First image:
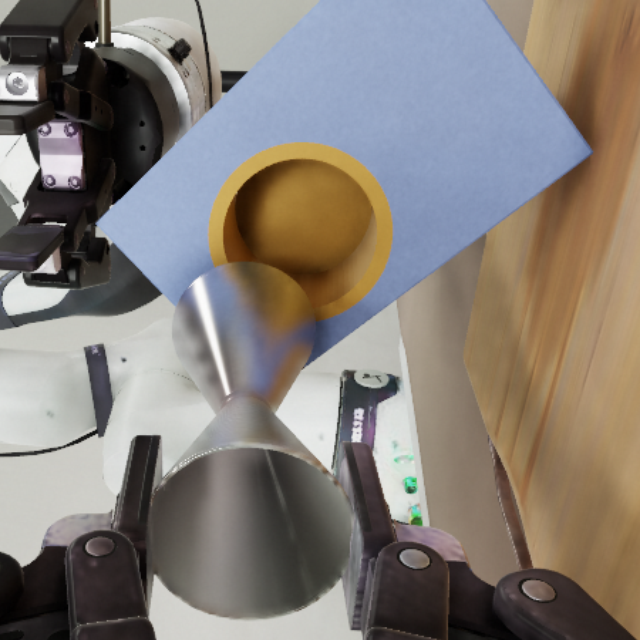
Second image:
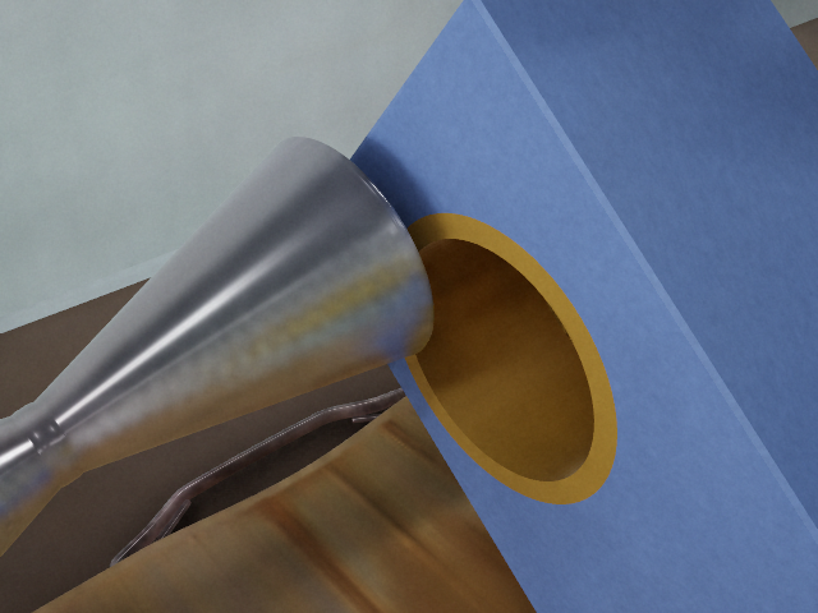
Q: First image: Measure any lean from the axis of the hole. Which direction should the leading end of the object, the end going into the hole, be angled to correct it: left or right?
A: right
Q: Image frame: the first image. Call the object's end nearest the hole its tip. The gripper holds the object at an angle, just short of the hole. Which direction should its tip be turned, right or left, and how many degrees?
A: Right, 6 degrees
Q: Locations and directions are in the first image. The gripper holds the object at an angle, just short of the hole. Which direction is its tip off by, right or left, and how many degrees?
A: Left, 6 degrees
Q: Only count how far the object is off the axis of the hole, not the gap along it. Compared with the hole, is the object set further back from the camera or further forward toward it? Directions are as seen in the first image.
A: Further back
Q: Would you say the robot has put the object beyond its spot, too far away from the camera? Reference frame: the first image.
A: Yes
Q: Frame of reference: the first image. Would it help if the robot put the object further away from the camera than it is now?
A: No
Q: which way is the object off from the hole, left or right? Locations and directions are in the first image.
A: left
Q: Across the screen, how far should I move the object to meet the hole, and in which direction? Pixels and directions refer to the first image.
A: 11.5 mm to the right
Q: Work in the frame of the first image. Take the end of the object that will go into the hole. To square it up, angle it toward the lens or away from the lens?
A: Toward the lens
